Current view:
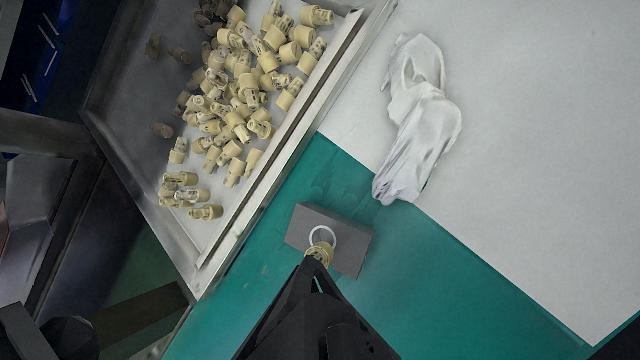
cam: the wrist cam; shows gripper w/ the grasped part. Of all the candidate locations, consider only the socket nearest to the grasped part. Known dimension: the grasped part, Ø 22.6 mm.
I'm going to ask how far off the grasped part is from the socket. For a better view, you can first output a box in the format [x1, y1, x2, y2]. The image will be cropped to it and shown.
[270, 200, 370, 300]
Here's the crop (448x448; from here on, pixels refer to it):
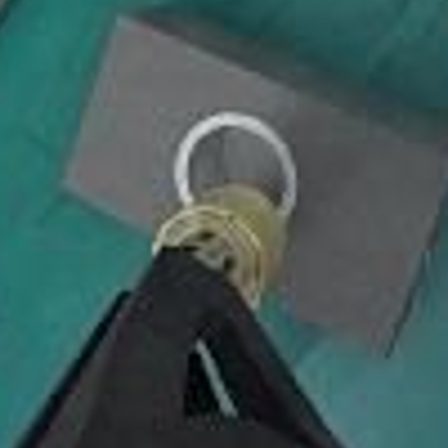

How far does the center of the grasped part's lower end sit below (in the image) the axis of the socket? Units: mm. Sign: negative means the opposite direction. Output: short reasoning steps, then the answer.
Leading end at (238, 231), socket at (234, 177)
Gap along the axis ≈ 11.2 mm
Pushed straight in, it lands at (256, 217)
Its miss has a component of 37.0 px down in the image
Scale that way ≈ 4.63 px/mm
Offset = 37.0 / 4.63 = 8.0 mm
Final answer: +8.0

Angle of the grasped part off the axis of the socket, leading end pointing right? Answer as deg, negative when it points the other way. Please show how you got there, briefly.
Leading end at (238, 231)
10 mm back along its center line: (223, 249)
If it were straight, that would be at (221, 246)
The difference has a component of 2.6 px right
At about 4.8 px/mm, that's 2.6 / 4.8 = 0.5 mm
Its back end leans asin(0.5 / 10) = 3° that way, so its leading end points left
Final answer: -3

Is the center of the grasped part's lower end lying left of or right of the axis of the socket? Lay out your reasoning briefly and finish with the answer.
Leading end at (238, 231), socket at (234, 177)
Gap along the axis ≈ 11.2 mm
Pushed straight in, it lands at (256, 217)
Its miss has a component of 21.9 px right
Scale that way ≈ 4.32 px/mm
Offset = 21.9 / 4.32 = 5.1 mm
Final answer: right

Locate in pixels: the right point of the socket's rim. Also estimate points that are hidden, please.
(285, 182)

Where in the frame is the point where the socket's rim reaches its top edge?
(234, 124)

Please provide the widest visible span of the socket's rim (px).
109

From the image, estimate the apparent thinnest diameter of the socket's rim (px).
96

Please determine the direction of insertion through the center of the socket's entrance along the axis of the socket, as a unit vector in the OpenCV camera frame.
[0.36, 0.04, 0.93]

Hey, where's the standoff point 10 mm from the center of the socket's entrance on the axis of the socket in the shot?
(218, 188)

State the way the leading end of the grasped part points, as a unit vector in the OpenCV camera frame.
[0.31, 0.00, 0.95]

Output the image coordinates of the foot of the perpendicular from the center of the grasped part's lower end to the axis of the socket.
(215, 190)
